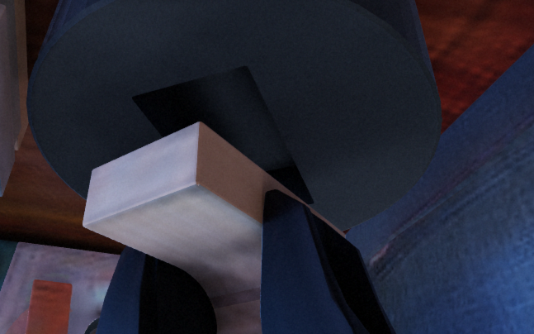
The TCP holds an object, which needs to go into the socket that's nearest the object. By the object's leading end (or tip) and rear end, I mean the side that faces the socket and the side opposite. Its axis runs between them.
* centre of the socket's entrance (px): (235, 157)
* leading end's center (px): (233, 204)
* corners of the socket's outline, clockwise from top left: (130, 97), (246, 65), (314, 203), (227, 218)
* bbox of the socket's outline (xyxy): [130, 65, 314, 218]
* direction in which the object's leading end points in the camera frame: [0.00, -0.88, 0.47]
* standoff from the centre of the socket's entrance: 23 mm
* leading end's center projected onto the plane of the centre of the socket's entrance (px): (238, 129)
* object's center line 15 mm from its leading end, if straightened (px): (230, 262)
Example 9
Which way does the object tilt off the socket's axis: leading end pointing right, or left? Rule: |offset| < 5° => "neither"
neither
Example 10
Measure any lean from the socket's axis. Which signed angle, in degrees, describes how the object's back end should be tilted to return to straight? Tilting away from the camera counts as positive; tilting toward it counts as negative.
-5.0°
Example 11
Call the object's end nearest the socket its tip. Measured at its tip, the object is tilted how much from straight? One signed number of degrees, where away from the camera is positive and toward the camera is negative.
-5.0°
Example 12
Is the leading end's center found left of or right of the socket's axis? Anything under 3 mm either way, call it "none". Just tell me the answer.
none
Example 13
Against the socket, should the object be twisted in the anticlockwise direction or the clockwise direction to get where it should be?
clockwise
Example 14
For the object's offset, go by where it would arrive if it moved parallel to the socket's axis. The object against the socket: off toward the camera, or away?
toward the camera
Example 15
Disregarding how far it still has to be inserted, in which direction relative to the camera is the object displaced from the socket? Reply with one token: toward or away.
toward
